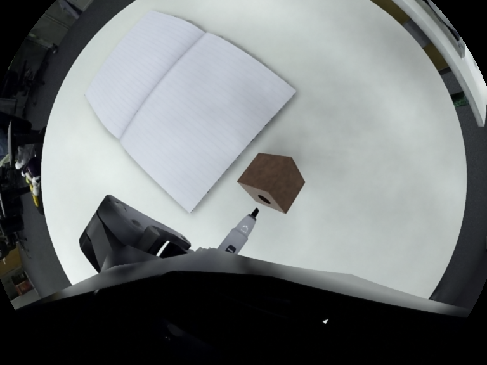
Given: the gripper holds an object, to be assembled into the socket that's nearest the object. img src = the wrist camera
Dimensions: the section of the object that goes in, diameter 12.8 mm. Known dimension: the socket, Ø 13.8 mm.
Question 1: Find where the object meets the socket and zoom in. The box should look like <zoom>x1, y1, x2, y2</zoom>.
<zoom>200, 170, 300, 270</zoom>
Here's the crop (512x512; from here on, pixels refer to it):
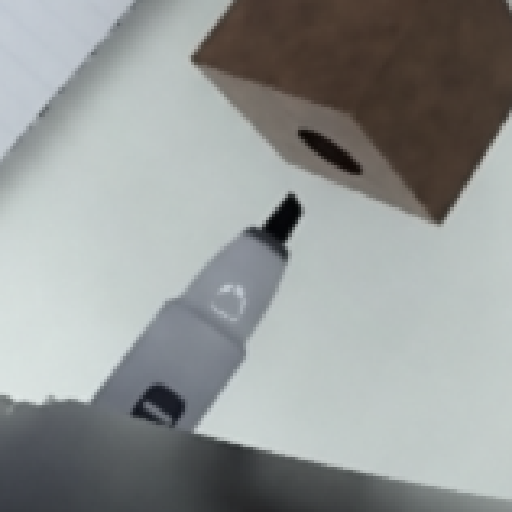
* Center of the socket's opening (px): (329, 151)
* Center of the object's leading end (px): (298, 200)
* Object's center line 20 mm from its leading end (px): (231, 294)
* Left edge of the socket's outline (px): (297, 130)
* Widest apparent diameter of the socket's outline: 77 px
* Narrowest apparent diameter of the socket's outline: 19 px
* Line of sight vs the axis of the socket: 76°
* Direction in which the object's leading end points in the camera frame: [0.58, -0.74, 0.34]
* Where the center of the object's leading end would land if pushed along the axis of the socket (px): (333, 149)
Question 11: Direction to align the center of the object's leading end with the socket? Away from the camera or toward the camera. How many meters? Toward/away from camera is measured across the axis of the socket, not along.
Can't tell exactly from this view: probably between 0.004 m toward and 0.007 m away. A closer look or another angle would help.
